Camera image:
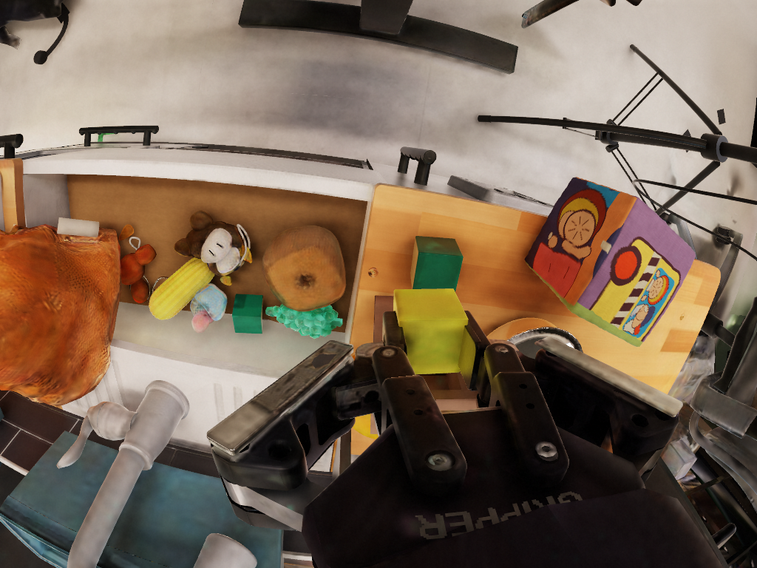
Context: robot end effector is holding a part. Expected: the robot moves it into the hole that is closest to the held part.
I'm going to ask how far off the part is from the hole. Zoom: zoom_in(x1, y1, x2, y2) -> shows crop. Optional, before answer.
zoom_in(340, 270, 510, 440)
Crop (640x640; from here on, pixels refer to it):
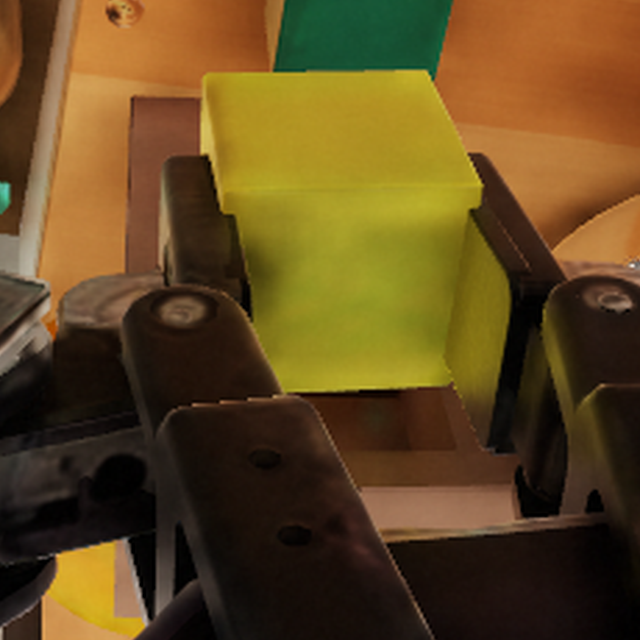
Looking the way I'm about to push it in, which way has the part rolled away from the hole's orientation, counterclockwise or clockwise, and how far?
Counterclockwise, 2°.
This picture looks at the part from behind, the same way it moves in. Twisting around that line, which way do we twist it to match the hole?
Clockwise.
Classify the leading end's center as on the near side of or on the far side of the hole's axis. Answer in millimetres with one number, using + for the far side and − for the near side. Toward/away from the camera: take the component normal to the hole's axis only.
-0.1
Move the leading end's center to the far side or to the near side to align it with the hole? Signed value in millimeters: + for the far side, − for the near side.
0.1
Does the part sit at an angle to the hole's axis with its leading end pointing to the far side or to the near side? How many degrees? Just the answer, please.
4° to the far side
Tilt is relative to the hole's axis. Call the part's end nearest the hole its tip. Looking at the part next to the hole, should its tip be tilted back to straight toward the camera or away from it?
Its tip should be tilted back toward the camera.
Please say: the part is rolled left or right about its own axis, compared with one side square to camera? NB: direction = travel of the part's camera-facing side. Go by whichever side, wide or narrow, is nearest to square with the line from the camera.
Right
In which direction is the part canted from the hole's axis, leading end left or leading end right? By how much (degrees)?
1° right
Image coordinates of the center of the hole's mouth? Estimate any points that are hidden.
(309, 371)
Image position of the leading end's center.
(317, 322)
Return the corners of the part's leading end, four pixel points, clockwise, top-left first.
(196, 261), (406, 256), (451, 388), (212, 397)
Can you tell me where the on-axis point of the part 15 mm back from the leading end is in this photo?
(326, 226)
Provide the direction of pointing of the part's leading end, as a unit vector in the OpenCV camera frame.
[-0.01, 0.90, 0.44]
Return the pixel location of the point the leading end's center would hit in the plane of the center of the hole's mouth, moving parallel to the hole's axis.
(311, 372)
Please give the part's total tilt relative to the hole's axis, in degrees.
4
